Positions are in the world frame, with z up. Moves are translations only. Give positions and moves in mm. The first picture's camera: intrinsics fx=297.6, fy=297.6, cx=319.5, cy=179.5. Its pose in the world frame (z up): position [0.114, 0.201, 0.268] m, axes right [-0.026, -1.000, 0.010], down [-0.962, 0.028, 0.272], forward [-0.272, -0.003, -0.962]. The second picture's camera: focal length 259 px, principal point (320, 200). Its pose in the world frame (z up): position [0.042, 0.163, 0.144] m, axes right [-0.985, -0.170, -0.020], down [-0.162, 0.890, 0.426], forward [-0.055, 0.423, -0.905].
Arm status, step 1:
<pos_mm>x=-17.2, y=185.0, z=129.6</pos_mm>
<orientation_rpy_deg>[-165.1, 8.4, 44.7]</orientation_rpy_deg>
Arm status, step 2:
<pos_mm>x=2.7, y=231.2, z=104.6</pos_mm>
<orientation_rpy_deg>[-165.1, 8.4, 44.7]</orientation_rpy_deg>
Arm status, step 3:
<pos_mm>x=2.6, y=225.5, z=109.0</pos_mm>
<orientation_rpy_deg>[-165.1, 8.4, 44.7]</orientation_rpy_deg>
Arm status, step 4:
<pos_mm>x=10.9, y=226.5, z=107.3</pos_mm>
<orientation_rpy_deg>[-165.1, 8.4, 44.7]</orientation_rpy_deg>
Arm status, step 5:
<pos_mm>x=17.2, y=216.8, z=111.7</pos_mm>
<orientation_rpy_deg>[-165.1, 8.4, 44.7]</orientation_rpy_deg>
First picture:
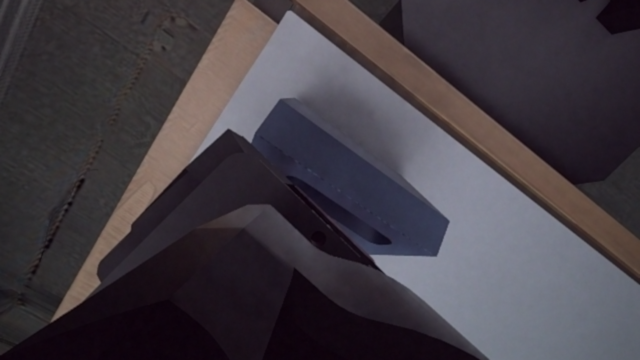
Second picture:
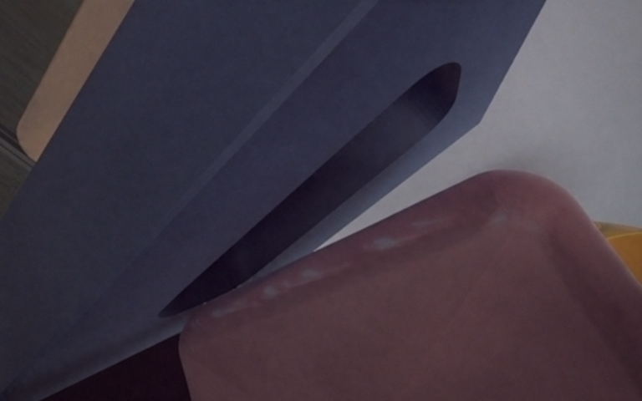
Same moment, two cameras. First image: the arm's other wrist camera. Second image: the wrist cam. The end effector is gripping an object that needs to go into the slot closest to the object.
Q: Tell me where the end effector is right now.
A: x=17.2, y=216.8, z=111.7
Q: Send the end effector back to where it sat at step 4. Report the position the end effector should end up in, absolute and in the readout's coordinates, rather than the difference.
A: x=10.9, y=226.5, z=107.3
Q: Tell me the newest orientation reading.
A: [-165.1, 8.4, 44.7]
